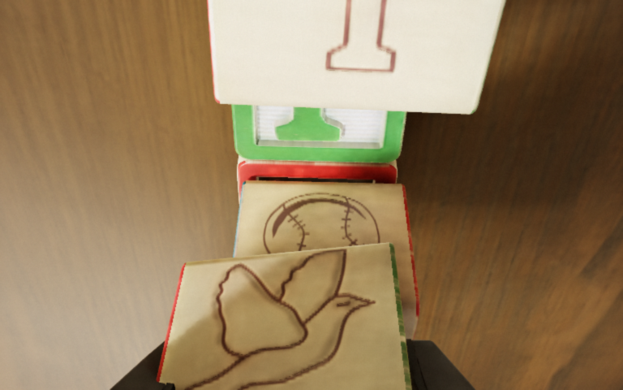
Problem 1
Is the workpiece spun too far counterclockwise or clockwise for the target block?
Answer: Counterclockwise
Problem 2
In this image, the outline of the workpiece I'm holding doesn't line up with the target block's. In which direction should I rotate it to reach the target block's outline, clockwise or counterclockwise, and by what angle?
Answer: Clockwise, 10°.
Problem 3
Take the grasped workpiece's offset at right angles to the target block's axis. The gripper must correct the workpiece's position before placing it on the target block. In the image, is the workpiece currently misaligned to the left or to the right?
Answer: To the left
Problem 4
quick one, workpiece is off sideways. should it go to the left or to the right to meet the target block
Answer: to the right
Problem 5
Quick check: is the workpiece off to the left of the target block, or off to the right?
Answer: It's off to the left.
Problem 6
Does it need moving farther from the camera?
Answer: No.
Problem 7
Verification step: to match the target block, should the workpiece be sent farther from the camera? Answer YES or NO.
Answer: NO
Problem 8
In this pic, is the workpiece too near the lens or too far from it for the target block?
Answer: Too far
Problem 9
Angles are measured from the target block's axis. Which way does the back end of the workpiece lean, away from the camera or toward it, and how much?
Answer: Toward the camera, 5 degrees.
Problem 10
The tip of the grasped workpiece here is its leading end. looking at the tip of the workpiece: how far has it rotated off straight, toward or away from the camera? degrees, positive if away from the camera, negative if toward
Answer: +5°
